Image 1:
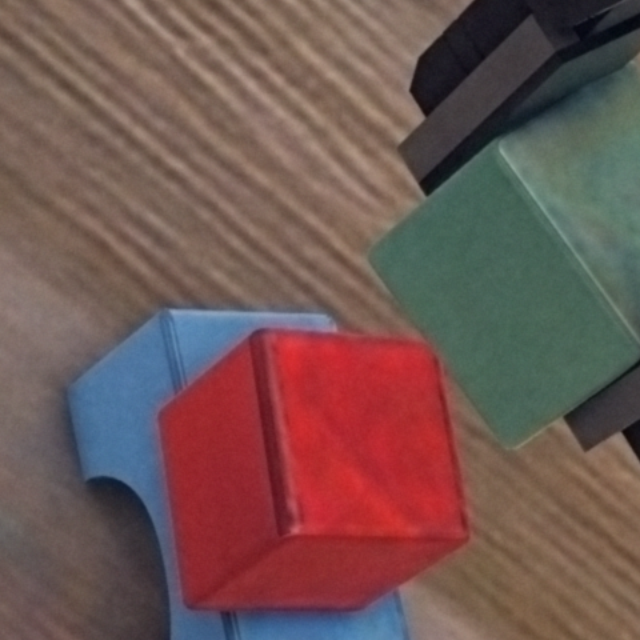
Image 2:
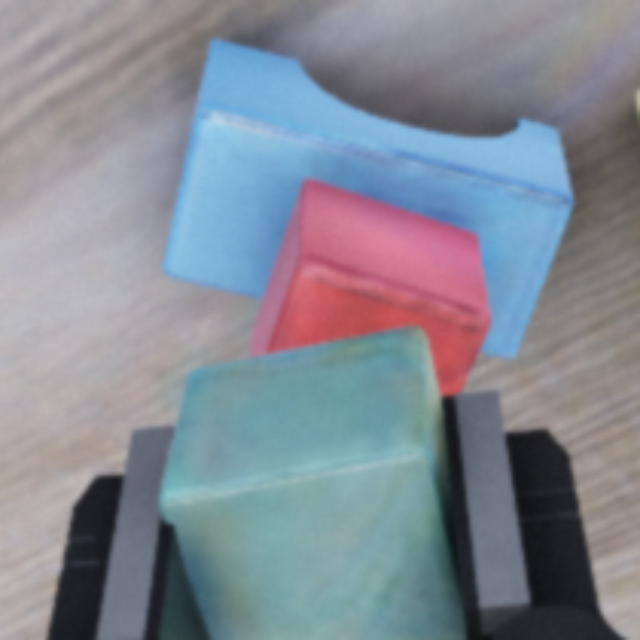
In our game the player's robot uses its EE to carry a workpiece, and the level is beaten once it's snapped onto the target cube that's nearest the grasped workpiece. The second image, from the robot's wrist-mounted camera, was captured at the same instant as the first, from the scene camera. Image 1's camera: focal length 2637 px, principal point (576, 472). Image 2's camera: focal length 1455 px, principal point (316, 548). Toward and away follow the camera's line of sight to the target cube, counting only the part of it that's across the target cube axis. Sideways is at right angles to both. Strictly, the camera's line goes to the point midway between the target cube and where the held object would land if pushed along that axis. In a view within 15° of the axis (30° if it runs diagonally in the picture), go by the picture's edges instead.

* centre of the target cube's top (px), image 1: (371, 431)
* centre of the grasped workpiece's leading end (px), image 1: (501, 306)
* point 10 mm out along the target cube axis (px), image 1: (412, 402)
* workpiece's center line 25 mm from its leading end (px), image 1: (619, 217)
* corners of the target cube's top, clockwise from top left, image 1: (262, 319), (442, 337), (478, 541), (294, 533)
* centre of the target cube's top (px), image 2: (364, 376)
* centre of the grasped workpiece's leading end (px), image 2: (329, 441)
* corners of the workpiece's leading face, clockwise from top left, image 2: (182, 366), (425, 318), (468, 511), (244, 551)
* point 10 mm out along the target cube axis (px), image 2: (365, 413)
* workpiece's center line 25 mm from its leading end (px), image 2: (325, 560)
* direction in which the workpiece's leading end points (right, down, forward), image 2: [0.03, -0.60, 0.80]
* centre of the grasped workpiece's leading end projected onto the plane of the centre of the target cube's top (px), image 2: (330, 339)
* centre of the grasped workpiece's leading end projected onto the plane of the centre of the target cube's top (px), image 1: (389, 387)

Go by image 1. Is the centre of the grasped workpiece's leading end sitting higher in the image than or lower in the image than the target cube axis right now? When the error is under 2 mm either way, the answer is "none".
higher

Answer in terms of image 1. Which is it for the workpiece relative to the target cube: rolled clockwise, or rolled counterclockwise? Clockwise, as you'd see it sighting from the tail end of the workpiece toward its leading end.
counterclockwise

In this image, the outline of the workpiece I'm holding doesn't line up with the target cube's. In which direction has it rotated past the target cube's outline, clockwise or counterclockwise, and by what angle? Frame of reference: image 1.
Counterclockwise, 33°.

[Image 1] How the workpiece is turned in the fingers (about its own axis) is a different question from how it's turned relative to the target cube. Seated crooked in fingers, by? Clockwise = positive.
-6°

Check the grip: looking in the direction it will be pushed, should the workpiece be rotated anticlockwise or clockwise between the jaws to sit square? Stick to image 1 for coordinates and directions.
It should be rotated clockwise between the jaws.

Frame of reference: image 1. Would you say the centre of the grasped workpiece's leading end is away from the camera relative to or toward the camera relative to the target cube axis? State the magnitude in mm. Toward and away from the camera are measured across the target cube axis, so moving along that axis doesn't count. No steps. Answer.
away, 7.0 mm

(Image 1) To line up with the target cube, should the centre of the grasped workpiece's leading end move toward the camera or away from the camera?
toward

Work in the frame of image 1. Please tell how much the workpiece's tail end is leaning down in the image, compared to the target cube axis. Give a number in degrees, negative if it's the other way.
-1

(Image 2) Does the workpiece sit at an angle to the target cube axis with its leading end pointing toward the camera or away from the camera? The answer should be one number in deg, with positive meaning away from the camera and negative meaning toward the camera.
0
